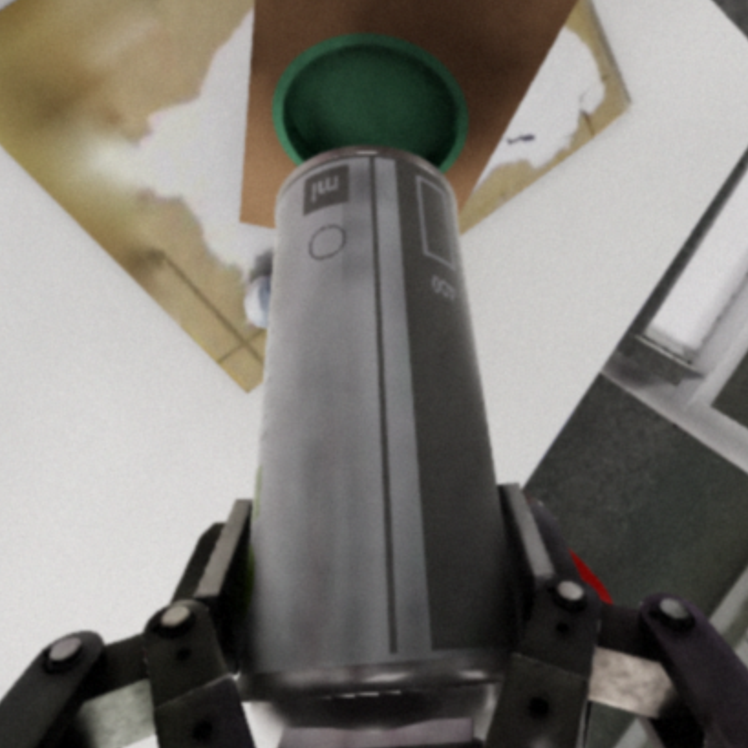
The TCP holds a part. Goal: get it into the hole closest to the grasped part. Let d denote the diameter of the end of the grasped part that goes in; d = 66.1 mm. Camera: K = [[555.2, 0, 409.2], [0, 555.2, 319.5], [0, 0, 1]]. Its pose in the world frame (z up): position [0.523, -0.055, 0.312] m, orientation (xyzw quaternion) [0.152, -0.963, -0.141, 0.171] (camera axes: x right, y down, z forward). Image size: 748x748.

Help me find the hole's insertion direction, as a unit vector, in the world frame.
[0.00, -0.66, -0.75]

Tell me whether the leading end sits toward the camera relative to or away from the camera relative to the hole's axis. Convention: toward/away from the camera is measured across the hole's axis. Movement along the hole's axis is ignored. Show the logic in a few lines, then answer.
Leading end at x=367, y=217, hole at x=371, y=127
Gap along the axis ≈ 36.7 mm
Pushed straight in, it lands at x=371, y=149
Its miss has a component of 21.6 px away from the camera
Scale that way ≈ 2.04 px/mm
Offset = 21.6 / 2.04 = 10.6 mm
=> away

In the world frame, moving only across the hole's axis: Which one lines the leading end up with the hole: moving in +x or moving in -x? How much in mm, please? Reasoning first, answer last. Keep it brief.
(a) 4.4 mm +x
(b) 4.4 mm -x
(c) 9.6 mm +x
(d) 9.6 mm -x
Move right ≈ -0.9 mm, along [-0.94, -0.26, 0.23]
Move away from the camera ≈ -10.6 mm, along [-0.34, 0.71, -0.62]
x: -0.9 × -0.94 + -10.6 × -0.34 = 4.4 mm
=> a

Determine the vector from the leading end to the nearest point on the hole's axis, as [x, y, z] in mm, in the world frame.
[4.4, -7.3, 6.3]

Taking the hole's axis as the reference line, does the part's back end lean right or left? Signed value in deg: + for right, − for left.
4

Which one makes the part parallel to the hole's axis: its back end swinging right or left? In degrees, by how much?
left, 4°

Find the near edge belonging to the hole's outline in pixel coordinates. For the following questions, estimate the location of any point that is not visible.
x=376, y=44

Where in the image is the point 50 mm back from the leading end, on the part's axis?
x=371, y=333

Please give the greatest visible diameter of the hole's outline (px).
177 px

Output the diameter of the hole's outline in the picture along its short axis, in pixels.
145 px

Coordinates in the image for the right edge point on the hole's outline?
x=457, y=135

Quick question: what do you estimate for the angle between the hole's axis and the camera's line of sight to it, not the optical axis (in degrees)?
39°

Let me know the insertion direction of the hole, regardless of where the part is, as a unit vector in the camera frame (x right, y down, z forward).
[0.01, -0.84, 0.54]
